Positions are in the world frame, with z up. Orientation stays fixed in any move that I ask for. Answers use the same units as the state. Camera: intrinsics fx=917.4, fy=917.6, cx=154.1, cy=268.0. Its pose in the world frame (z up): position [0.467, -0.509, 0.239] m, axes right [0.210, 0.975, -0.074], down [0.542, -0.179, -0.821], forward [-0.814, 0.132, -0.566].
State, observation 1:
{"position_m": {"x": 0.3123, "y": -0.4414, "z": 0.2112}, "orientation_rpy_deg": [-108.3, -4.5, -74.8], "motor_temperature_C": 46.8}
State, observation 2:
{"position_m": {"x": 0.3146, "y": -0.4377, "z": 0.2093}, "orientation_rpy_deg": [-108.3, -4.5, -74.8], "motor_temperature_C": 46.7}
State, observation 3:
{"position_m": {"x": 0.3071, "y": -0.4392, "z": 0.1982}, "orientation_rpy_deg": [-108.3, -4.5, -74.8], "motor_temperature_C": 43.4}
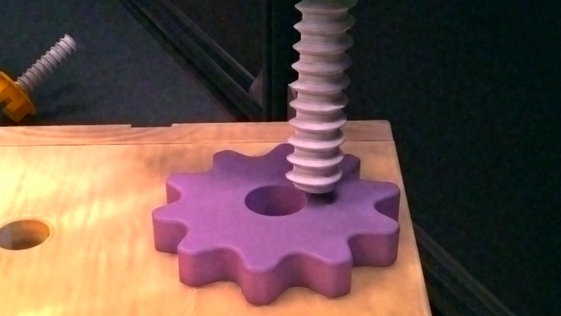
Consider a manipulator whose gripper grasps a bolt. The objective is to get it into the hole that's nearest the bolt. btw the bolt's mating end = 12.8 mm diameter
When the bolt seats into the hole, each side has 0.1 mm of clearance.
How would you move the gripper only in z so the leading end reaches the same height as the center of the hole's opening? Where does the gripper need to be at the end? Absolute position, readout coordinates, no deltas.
{"x": 0.3071, "y": -0.4392, "z": 0.1953}
